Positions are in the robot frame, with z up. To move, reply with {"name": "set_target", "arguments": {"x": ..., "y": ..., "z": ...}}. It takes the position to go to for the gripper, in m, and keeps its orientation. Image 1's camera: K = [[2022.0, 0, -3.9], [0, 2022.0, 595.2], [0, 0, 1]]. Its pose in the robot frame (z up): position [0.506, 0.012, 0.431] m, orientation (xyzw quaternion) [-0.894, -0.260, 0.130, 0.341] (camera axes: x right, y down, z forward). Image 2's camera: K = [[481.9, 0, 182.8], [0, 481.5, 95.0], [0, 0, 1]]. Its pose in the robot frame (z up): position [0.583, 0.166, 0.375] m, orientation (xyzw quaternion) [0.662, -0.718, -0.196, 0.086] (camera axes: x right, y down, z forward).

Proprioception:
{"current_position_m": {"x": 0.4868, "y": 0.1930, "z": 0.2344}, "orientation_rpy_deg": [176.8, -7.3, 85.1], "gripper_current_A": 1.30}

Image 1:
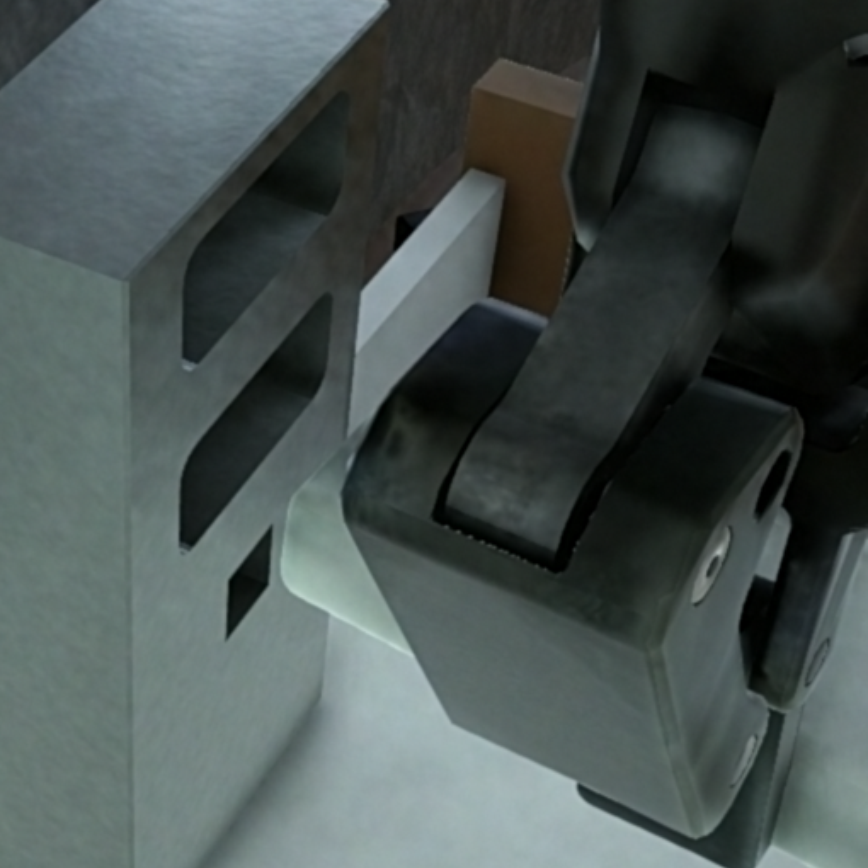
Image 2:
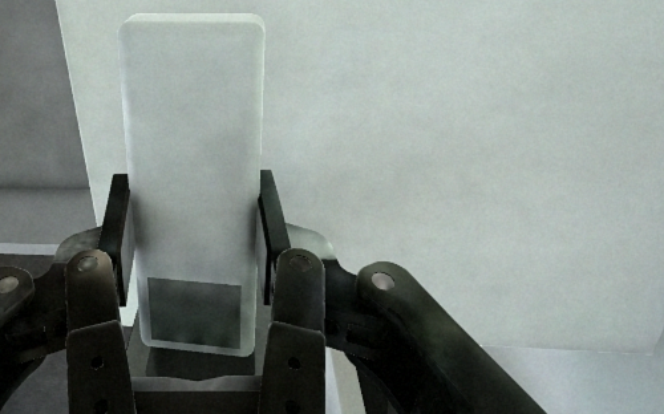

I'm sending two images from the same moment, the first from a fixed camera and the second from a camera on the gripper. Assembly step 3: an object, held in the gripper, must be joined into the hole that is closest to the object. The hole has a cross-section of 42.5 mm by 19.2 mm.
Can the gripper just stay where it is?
{"name": "set_target", "arguments": {"x": 0.4868, "y": 0.1930, "z": 0.2344}}
